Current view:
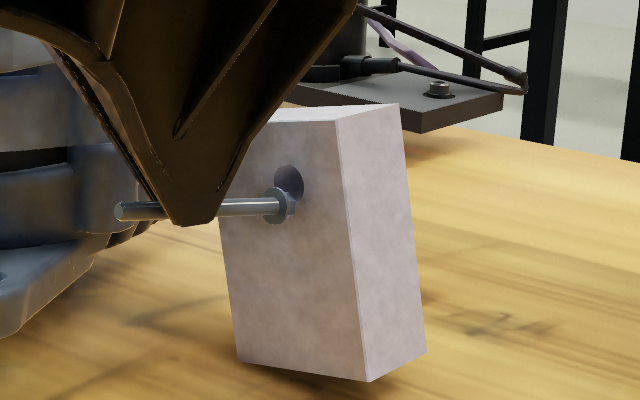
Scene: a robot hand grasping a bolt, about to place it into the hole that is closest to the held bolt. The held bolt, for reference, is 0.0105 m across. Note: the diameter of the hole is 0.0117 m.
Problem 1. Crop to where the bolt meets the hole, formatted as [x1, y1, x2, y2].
[190, 140, 330, 280]
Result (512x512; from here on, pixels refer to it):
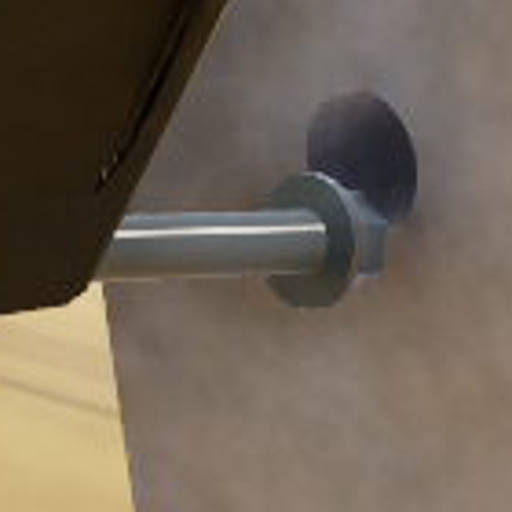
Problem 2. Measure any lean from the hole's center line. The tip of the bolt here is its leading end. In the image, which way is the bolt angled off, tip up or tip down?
Tip down
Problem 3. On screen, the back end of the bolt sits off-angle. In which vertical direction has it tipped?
Up
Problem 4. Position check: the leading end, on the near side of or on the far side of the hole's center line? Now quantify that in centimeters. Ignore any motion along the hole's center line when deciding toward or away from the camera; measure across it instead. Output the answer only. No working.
Near side, 0.02 cm
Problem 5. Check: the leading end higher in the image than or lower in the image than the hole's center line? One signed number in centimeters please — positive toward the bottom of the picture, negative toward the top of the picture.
0.57
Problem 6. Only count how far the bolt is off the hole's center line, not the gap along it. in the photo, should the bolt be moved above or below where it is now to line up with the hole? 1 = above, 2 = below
1
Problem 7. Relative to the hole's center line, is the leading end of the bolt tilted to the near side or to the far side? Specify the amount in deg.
Far side, 2°
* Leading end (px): x=359, y=239
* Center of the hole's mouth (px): x=361, y=162
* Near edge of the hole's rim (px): x=413, y=145
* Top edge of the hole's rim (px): x=338, y=89
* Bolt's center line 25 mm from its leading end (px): x=121, y=248
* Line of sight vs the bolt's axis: 44°
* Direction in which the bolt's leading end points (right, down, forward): [0.67, -0.02, 0.74]
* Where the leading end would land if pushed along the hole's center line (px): x=384, y=231
